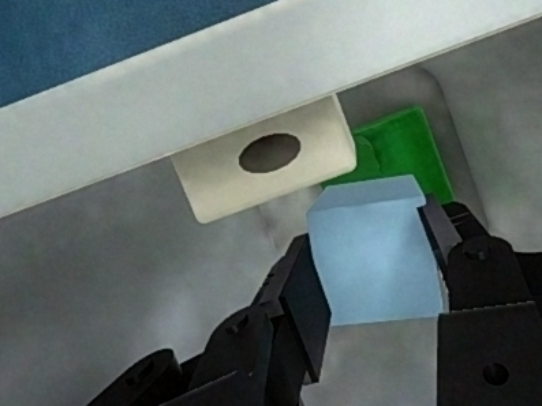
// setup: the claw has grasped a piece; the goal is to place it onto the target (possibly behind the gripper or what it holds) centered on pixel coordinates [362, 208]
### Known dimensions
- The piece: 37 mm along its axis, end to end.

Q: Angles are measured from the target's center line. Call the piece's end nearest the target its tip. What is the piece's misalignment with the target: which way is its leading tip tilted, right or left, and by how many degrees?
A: Right, 5 degrees
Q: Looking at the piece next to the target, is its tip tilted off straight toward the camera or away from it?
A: Its tip is tilted off away from the camera.
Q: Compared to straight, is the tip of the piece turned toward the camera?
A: No
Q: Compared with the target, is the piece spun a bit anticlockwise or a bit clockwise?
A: clockwise
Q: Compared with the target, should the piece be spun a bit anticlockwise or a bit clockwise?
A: anticlockwise
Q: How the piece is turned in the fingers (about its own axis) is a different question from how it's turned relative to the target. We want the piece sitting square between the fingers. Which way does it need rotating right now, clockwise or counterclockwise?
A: It needs rotating counterclockwise, by 11°.
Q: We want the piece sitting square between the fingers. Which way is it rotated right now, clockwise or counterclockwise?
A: Right now it's rotated clockwise, by 11°.
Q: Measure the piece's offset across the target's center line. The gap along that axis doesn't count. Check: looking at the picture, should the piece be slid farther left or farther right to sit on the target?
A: Farther left
